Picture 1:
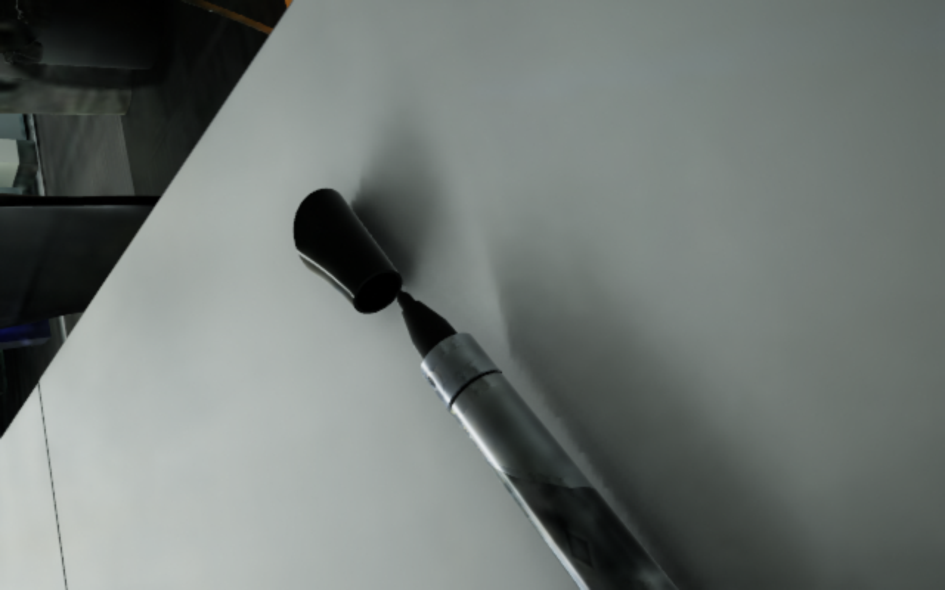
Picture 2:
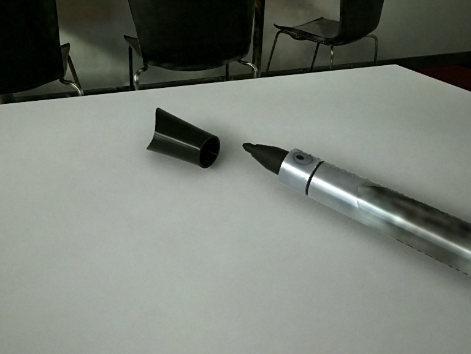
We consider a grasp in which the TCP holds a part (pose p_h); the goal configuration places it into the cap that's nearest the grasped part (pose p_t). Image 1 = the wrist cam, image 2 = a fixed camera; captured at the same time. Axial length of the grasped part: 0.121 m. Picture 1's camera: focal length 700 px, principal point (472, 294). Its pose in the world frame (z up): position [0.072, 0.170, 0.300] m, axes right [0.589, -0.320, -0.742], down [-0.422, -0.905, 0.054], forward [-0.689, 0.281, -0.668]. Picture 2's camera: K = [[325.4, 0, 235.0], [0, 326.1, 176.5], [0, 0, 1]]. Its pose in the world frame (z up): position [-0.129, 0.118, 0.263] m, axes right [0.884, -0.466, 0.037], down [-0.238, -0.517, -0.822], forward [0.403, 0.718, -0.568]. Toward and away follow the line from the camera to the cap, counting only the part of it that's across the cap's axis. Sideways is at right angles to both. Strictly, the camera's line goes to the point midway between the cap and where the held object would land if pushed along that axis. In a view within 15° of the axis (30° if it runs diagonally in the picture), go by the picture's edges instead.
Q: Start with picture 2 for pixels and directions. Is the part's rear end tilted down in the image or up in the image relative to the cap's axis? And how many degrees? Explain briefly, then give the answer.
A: Leading end at (242, 144)
50 mm back along its center line: (349, 193)
If it were straight, that would be at (352, 188)
The difference has a component of 6.7 px down in the image
At about 2.69 px/mm, that's 6.7 / 2.69 = 2.5 mm
Its rear end leans asin(2.5 / 50) = 3° that way, so its leading end points up in the image
=> 3 degrees down
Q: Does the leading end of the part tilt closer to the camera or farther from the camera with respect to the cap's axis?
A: Farther
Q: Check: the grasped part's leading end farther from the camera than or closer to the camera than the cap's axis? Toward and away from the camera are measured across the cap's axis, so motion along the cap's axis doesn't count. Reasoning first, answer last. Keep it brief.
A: Picture 2: leading end at (242, 144), cap at (209, 152)
Picture 1: leading end at (398, 291), cap at (378, 292)
Let g be the gap along the axis, d the offset away from picture 2's camera, and s the offset downward in picture 2
s ≈ -8.7 mm
In picture 2 it looks 12.3 mm out along the axis: 0.84 g + 0.54 d + 0.02 s = 12.3
In picture 1 it looks 4.2 mm across the axis (right is positive): 0.99 d + 0.13 s = 4.2
Solving: g = 11.4 mm, d = 5.4 mm
=> Farther
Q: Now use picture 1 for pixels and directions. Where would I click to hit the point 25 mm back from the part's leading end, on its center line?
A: (450, 359)
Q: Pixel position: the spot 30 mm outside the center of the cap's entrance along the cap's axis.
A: (435, 364)
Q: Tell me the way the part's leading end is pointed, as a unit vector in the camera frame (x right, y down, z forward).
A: [-0.56, -0.66, 0.51]
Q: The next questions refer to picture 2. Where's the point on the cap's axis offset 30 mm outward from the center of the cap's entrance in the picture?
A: (266, 176)
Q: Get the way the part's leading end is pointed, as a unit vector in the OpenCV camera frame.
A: [-0.78, -0.41, 0.47]
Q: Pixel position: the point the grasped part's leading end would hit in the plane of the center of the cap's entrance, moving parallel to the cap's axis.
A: (222, 136)
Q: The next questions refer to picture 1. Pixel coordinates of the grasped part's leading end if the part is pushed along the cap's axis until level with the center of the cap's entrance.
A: (377, 265)
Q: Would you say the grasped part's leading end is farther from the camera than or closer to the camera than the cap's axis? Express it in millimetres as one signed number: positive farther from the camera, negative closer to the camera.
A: -9.2
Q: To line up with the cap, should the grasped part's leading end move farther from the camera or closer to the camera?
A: Farther
